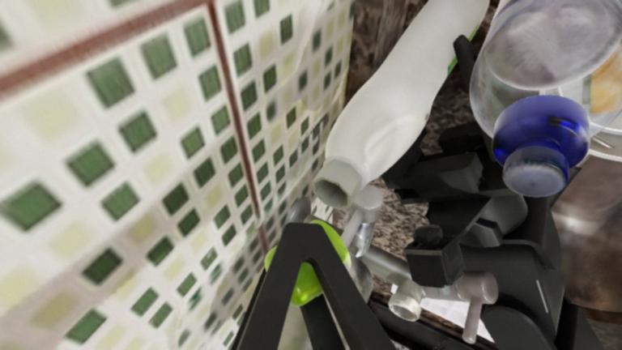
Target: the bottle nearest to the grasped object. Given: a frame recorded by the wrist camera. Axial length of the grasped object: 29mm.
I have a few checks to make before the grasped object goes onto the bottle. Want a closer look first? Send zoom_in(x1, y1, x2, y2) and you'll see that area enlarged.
zoom_in(240, 100, 430, 290)
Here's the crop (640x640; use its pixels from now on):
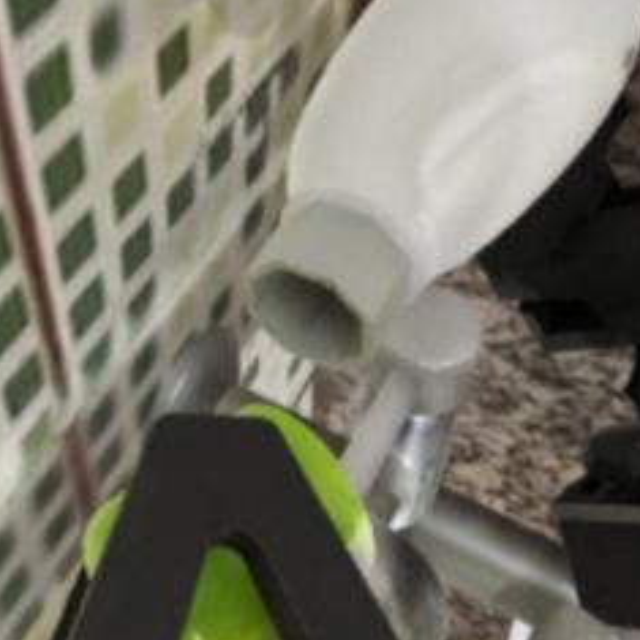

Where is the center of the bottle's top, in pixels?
(306, 317)

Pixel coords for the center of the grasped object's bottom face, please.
(303, 491)

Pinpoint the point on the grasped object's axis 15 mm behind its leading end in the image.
(213, 555)

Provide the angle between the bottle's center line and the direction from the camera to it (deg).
56°

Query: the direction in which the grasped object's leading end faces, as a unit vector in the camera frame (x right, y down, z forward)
[0.76, -0.40, 0.51]

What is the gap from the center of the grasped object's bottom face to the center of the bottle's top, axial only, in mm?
19.8 mm

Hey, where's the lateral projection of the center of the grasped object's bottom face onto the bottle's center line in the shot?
(235, 425)

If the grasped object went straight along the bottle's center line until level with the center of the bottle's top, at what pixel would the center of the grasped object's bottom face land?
(367, 380)

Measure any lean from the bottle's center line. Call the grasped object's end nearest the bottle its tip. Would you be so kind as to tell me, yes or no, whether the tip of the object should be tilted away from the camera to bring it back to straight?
No

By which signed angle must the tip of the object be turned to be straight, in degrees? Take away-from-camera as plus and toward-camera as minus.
-2°

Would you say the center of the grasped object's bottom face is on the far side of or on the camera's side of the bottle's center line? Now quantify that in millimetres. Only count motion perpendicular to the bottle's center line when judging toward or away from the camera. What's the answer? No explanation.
far side, 5.3 mm

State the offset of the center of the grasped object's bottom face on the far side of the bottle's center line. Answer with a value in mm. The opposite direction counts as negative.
5.3

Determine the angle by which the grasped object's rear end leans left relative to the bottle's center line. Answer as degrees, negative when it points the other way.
22

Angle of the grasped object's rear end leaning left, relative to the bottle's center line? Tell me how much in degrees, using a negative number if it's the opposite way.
22
